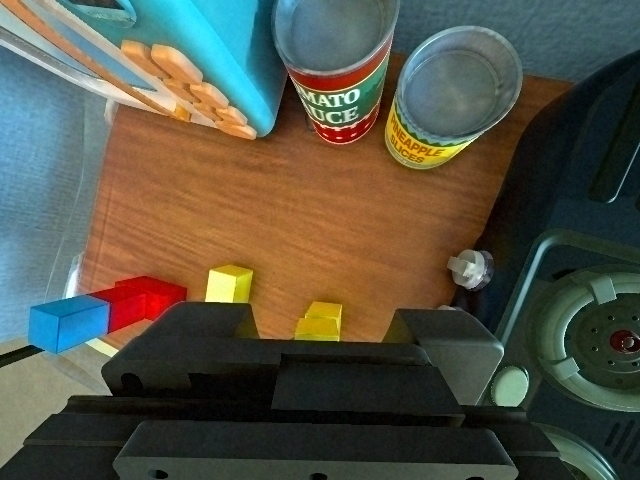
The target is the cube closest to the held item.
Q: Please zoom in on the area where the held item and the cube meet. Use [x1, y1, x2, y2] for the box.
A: [260, 280, 360, 380]
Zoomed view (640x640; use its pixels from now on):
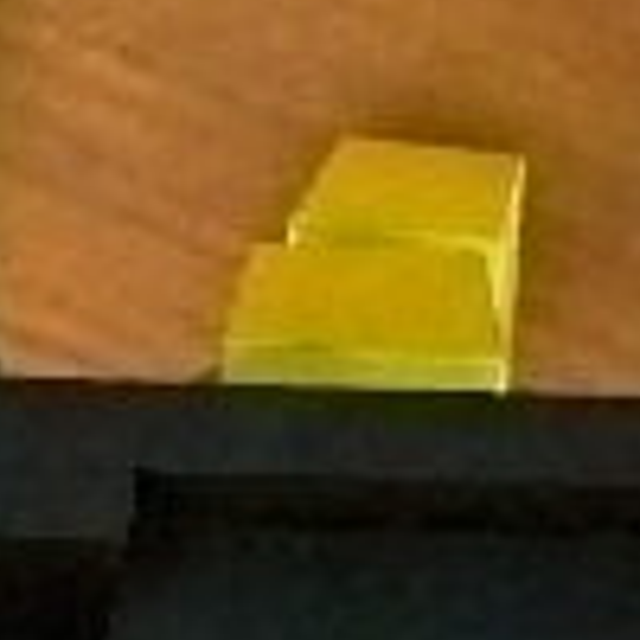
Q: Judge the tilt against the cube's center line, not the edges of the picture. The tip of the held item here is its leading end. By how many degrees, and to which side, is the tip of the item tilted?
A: 9° to the left
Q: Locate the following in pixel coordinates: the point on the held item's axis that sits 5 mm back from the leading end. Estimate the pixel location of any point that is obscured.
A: (362, 378)
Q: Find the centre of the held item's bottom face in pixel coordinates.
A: (362, 359)
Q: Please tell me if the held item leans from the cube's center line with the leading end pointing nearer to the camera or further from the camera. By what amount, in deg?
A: further, 8°
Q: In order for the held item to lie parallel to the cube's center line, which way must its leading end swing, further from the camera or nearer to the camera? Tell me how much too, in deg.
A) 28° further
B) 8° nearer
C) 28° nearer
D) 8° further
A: B
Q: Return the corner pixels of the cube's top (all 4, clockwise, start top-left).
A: (287, 211), (506, 237), (496, 461), (279, 427)
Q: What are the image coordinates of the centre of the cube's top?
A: (390, 334)
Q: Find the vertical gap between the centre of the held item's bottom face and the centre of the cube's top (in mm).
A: 6.0 mm
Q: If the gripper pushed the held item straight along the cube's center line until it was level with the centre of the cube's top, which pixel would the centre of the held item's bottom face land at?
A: (371, 335)
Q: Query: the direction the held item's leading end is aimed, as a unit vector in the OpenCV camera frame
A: [-0.01, 0.04, 1.00]
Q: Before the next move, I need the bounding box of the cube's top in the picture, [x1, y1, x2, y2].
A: [279, 211, 506, 461]
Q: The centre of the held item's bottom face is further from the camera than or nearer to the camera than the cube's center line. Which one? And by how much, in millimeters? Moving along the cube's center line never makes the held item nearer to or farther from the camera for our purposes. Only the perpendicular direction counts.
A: further, 1.2 mm
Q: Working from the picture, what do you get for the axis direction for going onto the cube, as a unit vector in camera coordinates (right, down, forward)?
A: [0.18, -0.04, 0.98]
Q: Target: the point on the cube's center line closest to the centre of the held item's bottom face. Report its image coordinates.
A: (382, 359)
